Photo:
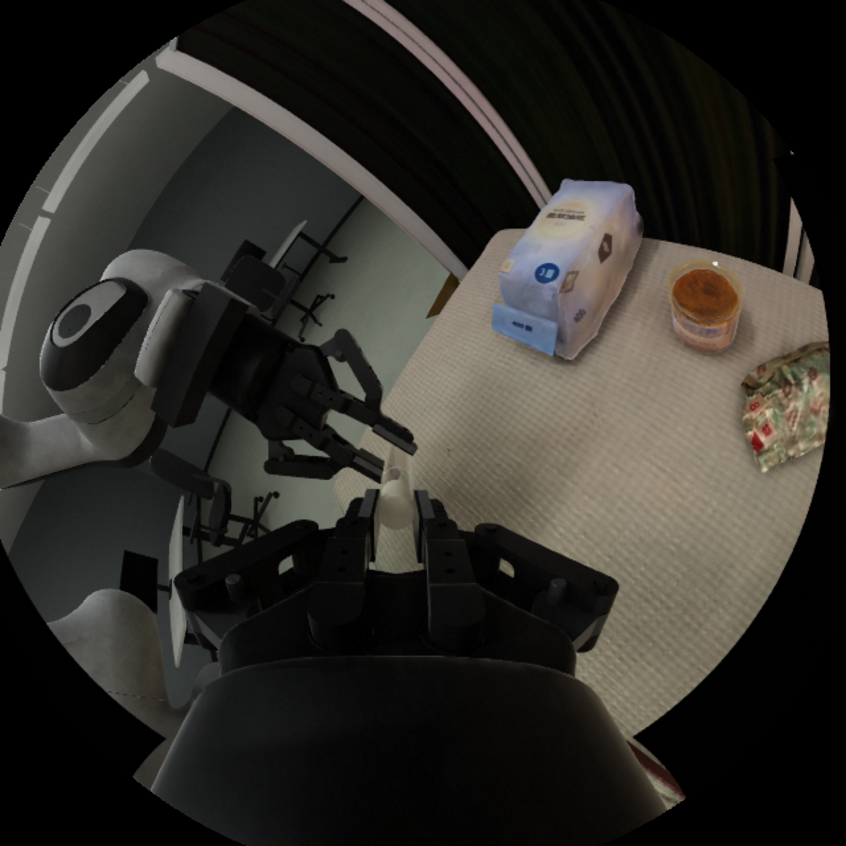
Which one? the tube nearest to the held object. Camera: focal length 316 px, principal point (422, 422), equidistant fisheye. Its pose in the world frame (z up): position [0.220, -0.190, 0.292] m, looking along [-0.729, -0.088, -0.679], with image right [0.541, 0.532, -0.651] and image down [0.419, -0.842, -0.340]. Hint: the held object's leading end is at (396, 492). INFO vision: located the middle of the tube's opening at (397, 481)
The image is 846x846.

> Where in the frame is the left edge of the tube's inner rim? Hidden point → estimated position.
(383, 481)

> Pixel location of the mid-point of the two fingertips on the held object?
(396, 512)

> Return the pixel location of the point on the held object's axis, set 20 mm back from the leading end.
(395, 505)

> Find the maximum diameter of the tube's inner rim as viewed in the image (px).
28

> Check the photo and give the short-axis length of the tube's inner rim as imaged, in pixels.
26

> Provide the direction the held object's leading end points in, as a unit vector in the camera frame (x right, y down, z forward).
[-0.07, -0.15, 0.99]

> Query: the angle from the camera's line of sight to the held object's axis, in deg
21

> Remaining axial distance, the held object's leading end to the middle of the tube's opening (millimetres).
Unclear at this size: roughly 0 to 20 mm. A closer look would settle it.

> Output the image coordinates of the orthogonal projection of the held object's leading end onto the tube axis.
(397, 488)

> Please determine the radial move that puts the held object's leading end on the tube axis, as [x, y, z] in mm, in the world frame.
[-0.4, 2.3, 0.6]

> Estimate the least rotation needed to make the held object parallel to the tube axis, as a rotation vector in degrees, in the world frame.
[0, -1, 0]

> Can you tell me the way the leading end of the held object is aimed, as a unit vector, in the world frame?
[-0.82, 0.00, -0.57]

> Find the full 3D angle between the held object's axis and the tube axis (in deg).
1

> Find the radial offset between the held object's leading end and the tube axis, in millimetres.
2.4
